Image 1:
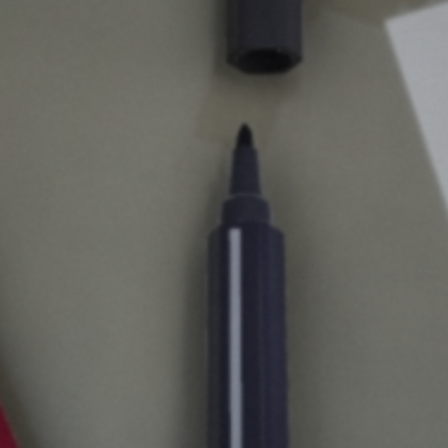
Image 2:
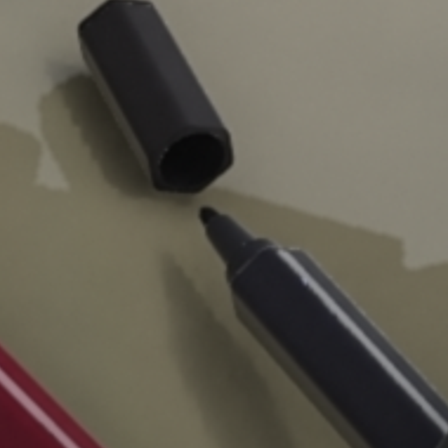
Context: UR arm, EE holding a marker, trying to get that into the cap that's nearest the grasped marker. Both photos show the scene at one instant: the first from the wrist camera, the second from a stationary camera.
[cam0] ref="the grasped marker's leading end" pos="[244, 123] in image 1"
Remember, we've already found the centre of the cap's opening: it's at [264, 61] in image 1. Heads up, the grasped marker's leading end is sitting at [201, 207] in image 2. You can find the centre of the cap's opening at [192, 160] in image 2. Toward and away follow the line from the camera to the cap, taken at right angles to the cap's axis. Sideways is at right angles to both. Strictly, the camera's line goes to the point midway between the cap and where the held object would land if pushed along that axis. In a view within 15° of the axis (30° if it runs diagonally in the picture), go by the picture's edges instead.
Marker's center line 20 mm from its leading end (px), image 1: [245, 249]
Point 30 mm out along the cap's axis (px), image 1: [264, 260]
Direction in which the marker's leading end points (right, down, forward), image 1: [-0.01, -0.96, 0.28]
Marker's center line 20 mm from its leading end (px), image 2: [280, 295]
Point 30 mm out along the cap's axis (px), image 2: [288, 328]
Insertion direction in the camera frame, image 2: [-0.37, -0.63, 0.69]
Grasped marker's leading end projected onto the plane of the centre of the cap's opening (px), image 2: [172, 156]
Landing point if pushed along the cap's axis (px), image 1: [244, 60]
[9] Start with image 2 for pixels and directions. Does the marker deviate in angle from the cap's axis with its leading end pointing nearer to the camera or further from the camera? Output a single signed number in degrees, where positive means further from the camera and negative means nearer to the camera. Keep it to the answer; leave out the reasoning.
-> 6
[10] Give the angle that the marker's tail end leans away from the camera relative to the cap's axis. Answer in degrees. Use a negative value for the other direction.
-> -6
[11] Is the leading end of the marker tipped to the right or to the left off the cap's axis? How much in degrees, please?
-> 8° left
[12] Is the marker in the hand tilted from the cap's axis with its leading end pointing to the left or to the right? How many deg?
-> 8° left
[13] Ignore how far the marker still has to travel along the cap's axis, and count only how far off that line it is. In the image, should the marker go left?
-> No
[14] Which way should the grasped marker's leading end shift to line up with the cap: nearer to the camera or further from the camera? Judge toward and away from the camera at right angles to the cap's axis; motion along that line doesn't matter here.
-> Further
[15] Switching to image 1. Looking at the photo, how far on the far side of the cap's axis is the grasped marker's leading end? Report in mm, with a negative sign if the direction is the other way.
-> -0.2
